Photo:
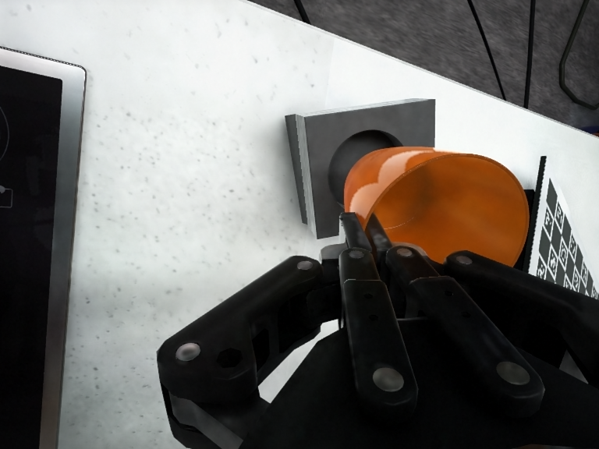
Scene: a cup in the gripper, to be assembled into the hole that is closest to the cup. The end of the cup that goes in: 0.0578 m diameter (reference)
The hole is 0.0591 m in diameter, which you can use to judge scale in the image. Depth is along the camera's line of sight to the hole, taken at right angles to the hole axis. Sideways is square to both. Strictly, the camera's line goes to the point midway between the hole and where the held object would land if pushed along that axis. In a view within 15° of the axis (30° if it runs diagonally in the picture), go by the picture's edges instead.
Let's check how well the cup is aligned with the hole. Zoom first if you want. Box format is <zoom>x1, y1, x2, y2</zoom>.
<zoom>220, 70, 460, 310</zoom>
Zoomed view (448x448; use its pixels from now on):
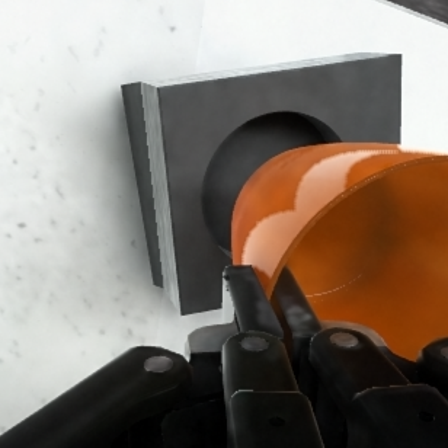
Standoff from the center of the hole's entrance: 26.6 mm
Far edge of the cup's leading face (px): (357, 251)
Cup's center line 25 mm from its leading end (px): (330, 244)

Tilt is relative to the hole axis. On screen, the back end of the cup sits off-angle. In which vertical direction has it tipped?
Down

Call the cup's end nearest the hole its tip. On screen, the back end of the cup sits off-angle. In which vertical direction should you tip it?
Up
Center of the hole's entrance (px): (278, 193)
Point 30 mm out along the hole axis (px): (311, 212)
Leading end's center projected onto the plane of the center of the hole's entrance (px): (274, 201)
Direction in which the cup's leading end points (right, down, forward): [-0.15, -0.39, 0.91]

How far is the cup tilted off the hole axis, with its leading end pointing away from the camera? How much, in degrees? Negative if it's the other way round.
0
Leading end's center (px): (302, 219)
